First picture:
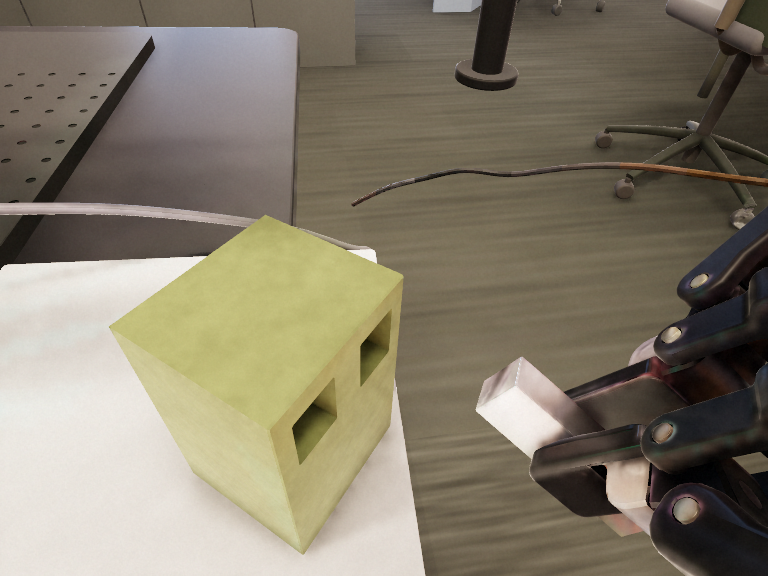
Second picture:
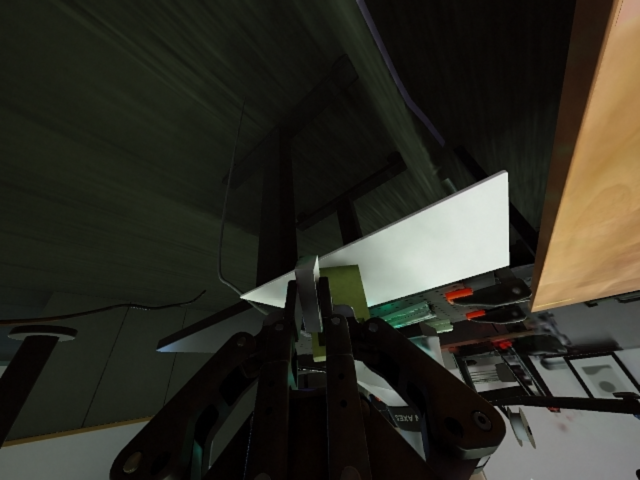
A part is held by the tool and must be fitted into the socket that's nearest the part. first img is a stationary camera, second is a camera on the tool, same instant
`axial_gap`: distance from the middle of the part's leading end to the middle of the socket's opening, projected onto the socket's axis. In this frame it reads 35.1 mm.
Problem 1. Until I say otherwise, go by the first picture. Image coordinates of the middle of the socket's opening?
(375, 348)
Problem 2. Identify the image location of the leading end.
(497, 382)
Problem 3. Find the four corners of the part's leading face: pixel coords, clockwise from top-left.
(483, 380), (522, 355), (514, 385), (473, 410)
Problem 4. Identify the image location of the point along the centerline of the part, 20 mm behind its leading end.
(548, 427)
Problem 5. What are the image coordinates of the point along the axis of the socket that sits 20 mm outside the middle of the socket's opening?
(435, 379)
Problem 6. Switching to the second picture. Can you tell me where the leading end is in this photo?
(315, 323)
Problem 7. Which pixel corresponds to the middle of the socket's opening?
(326, 333)
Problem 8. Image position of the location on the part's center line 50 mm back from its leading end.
(307, 272)
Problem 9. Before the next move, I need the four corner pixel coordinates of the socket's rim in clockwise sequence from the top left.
(316, 322), (334, 320), (337, 344), (319, 346)
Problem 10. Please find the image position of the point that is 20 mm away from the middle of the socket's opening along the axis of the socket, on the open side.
(327, 328)
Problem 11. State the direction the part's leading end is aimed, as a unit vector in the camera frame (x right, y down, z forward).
[0.10, 0.88, 0.46]
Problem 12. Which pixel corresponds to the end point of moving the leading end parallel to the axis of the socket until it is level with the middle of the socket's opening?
(316, 332)
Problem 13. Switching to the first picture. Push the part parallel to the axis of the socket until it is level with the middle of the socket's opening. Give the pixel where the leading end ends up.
(392, 331)
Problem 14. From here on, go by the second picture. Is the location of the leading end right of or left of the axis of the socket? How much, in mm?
left, 10 mm
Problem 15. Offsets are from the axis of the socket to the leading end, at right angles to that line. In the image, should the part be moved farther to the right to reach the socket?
Yes
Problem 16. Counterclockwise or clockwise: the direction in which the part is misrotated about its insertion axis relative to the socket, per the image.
clockwise
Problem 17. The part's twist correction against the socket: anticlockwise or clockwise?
The twist correction is anticlockwise.
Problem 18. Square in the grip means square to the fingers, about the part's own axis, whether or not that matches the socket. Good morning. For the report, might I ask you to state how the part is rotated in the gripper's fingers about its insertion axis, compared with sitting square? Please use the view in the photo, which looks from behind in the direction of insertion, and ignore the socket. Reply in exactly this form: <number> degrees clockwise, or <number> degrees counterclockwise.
11 degrees clockwise
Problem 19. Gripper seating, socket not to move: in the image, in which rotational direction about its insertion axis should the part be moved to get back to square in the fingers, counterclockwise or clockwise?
Counterclockwise
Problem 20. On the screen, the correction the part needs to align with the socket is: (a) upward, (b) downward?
(b) downward
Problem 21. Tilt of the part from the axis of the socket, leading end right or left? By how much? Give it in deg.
right, 5°
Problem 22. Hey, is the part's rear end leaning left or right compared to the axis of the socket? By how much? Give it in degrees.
left, 5°
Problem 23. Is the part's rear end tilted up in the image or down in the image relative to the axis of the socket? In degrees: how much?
up, 28°
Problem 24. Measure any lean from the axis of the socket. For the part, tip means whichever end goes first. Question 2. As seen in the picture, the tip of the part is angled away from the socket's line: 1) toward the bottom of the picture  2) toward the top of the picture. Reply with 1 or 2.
1
